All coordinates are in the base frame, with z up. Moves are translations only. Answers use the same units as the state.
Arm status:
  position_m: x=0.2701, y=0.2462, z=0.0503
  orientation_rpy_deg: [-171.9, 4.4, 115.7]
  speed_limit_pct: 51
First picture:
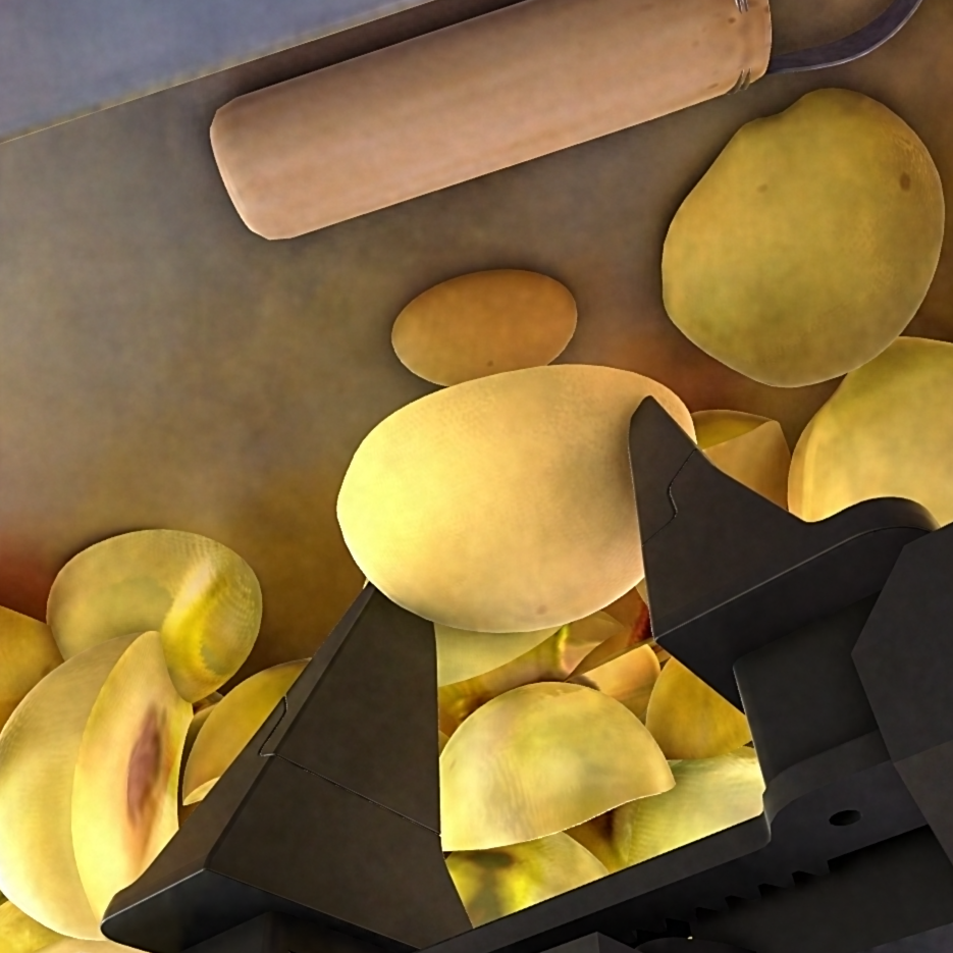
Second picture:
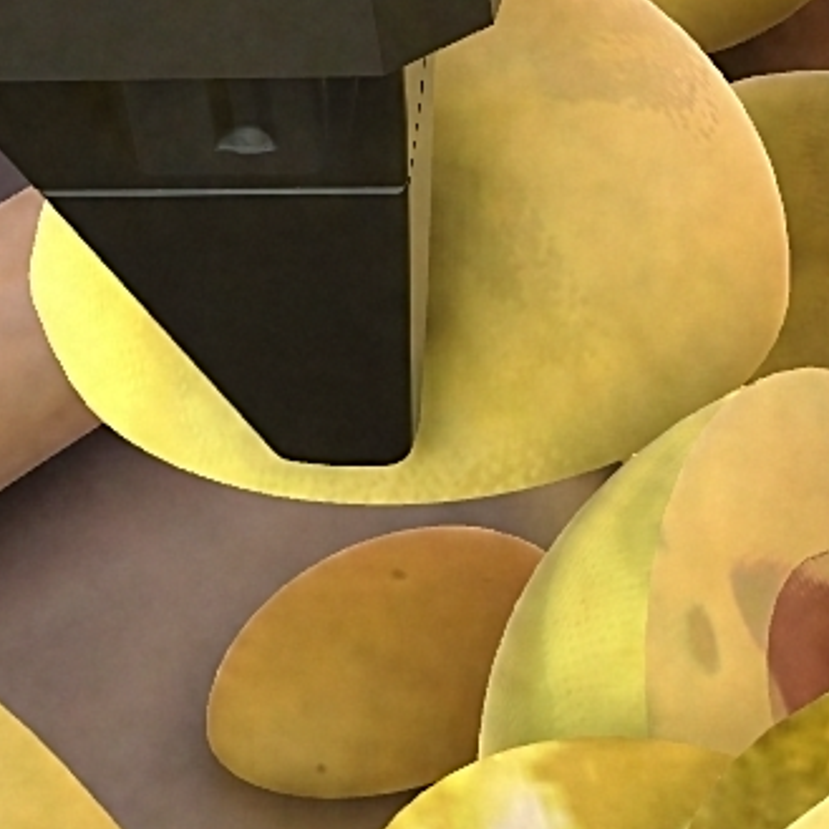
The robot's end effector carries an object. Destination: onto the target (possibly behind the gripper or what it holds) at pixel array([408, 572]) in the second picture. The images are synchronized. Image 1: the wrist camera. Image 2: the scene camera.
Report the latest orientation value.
[-171.9, 4.4, 115.7]

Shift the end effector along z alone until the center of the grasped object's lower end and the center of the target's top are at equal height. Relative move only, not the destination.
x=0.0000, y=0.0000, z=-0.0324

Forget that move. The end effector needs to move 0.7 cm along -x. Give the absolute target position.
x=0.2631, y=0.2462, z=0.0503
